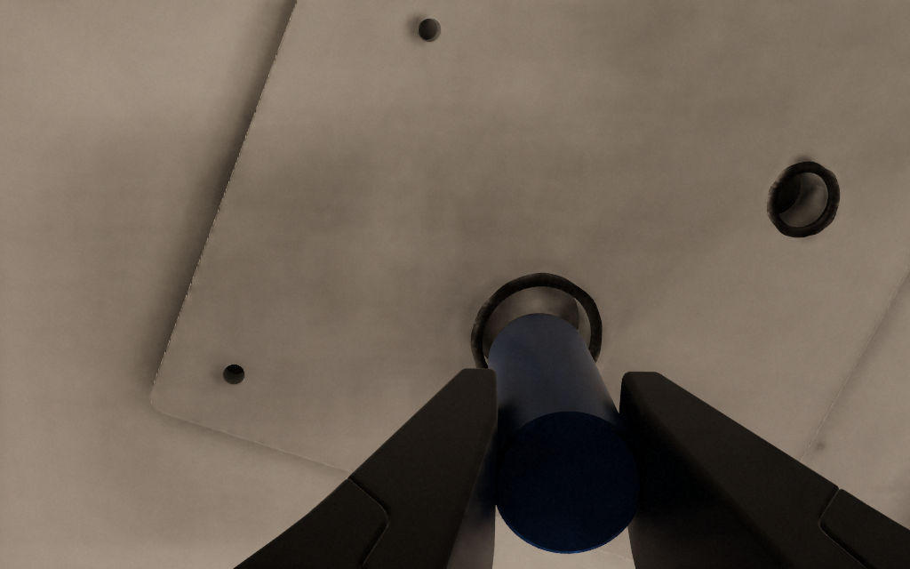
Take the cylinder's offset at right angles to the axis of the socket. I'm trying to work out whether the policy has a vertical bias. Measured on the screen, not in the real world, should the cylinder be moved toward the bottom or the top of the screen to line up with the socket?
Top

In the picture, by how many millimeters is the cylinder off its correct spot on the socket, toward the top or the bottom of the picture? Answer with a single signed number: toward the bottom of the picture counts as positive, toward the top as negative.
+0.9 mm

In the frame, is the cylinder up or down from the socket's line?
It's down from the line in the frame.

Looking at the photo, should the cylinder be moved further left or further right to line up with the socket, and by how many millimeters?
Further right, 1.5 mm

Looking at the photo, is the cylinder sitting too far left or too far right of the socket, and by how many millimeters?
Too far left, 1.5 mm

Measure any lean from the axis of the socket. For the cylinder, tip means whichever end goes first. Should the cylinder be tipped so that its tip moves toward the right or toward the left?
Its tip should move toward the left.

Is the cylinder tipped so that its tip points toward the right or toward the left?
Its tip points toward the right.

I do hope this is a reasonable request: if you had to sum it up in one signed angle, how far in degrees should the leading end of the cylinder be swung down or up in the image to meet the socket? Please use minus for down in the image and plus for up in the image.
+7.0°

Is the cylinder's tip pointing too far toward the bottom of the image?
Yes
